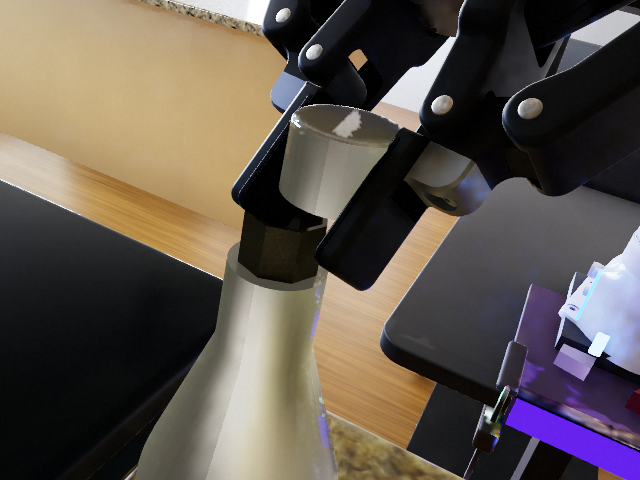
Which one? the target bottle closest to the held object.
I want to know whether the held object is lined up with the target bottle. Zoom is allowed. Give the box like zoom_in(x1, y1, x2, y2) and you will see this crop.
zoom_in(210, 90, 480, 360)
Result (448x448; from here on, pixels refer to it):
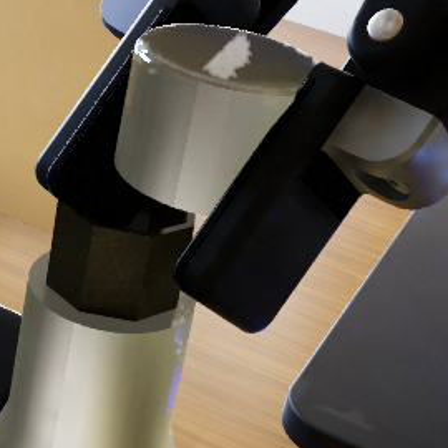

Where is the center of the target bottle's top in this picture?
(128, 200)

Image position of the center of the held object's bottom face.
(209, 173)

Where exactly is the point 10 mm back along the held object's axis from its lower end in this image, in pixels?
(222, 115)

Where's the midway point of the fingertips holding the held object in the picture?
(140, 258)

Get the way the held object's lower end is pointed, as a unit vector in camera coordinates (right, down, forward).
[-0.18, 0.86, 0.48]

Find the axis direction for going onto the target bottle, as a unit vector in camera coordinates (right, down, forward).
[-0.19, 0.86, 0.47]

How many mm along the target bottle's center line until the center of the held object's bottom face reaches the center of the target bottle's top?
12.0 mm

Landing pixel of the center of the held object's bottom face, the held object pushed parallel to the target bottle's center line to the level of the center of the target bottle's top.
(195, 238)

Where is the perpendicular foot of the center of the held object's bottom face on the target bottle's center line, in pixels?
(140, 137)

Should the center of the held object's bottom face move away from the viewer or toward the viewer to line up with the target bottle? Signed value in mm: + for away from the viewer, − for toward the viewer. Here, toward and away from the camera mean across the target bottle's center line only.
9.0

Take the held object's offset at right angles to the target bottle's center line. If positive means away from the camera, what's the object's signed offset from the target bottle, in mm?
-9.0 mm

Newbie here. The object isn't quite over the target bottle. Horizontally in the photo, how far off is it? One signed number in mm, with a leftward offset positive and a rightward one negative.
-12.3 mm

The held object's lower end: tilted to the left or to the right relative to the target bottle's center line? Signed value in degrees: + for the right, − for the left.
0
